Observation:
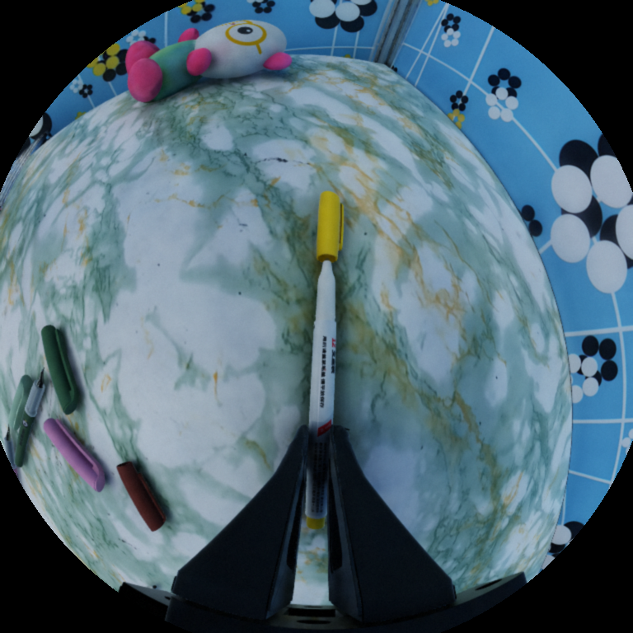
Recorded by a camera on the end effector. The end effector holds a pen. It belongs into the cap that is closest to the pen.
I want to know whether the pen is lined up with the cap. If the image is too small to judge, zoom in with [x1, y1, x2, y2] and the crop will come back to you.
[280, 220, 380, 320]
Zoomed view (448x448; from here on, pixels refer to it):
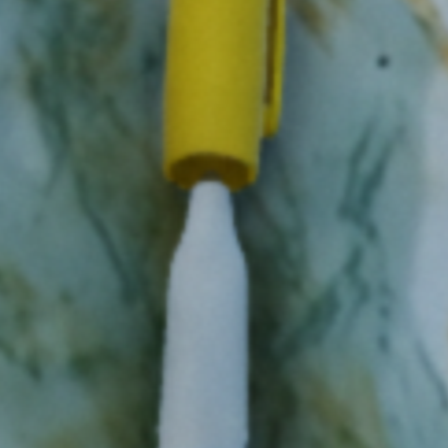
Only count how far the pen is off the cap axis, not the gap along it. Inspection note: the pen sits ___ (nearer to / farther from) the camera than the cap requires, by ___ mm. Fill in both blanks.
Nearer to, 2.0 mm
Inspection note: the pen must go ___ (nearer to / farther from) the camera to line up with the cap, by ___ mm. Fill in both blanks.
Farther from, 2.0 mm
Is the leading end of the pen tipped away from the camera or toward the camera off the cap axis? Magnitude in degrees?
away, 2°
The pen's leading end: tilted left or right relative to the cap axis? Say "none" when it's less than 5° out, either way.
none
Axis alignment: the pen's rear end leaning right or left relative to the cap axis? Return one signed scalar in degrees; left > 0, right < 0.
-1
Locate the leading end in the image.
[211, 170]
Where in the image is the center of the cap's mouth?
[210, 174]
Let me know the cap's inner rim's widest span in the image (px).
83 px
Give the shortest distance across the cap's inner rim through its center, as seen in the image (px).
37 px
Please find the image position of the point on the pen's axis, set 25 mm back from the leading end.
[204, 386]
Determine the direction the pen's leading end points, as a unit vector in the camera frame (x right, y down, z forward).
[0.04, -0.97, 0.25]
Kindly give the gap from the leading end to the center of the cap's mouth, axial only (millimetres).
0.6 mm
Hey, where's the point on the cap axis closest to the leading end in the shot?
[210, 178]
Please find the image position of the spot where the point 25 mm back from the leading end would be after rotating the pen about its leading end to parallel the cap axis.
[199, 388]
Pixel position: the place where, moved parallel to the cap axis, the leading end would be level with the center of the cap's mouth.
[211, 166]
